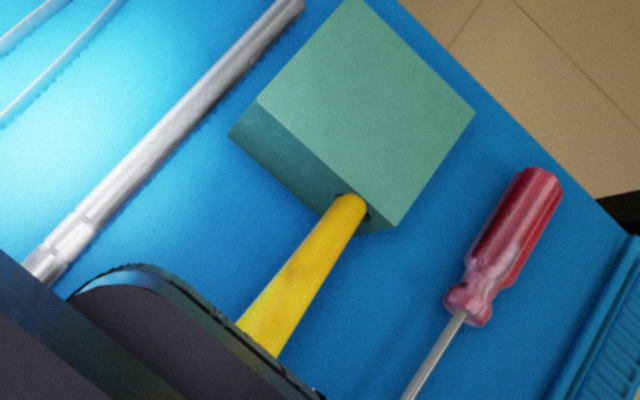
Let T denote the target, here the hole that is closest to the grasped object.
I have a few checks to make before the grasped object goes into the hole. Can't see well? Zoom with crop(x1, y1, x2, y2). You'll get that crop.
crop(260, 100, 450, 290)
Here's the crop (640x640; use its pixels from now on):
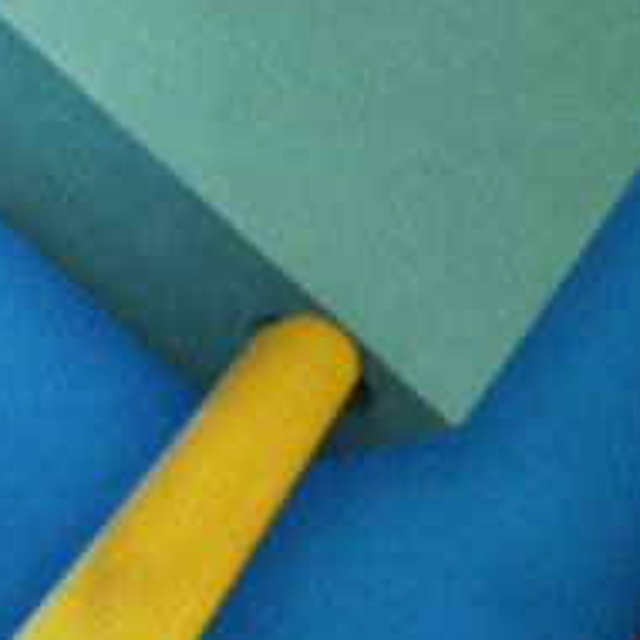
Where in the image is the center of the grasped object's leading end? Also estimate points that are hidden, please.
(324, 337)
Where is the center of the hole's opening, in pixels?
(311, 364)
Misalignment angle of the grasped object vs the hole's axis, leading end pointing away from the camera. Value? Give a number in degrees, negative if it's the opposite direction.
1
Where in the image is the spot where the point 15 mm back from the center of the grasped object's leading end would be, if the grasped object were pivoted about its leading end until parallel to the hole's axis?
(199, 504)
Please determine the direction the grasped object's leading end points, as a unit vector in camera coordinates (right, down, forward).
[0.57, -0.73, 0.37]
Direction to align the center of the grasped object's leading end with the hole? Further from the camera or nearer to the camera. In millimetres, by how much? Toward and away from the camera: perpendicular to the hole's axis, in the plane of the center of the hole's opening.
8 mm further
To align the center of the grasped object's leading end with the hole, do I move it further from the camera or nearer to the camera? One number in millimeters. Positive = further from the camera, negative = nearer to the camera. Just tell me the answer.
8
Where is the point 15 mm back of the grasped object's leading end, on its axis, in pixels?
(200, 503)
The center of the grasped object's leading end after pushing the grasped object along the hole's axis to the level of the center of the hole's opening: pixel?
(332, 325)
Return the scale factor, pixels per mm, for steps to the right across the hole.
13.7
